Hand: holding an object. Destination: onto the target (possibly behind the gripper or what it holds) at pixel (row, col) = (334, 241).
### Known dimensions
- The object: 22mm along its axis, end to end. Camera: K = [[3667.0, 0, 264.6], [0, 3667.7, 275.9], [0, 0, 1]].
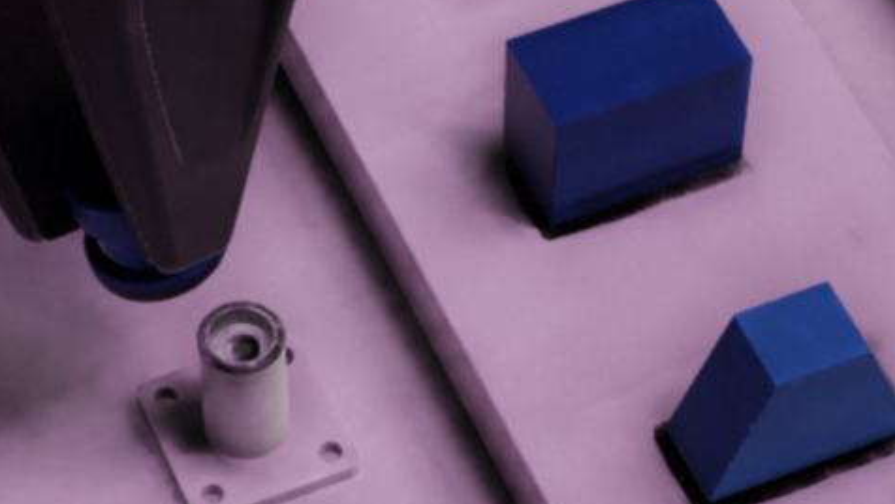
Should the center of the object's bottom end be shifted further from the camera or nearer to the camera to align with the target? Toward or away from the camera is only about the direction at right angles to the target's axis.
nearer
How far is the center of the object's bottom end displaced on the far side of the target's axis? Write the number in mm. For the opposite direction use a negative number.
8.2
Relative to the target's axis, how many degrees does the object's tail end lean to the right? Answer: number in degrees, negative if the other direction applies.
-11
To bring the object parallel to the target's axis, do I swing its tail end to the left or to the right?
right
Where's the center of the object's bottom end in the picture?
[160, 245]
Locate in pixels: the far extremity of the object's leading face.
[156, 189]
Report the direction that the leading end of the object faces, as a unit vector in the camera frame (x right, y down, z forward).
[0.22, 0.57, 0.79]
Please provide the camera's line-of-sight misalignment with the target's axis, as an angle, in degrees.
35
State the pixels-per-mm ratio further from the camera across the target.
8.6
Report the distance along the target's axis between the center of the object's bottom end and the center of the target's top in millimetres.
4.2 mm
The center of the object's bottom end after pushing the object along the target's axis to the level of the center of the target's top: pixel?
[162, 271]
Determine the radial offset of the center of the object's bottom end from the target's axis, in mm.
10.7
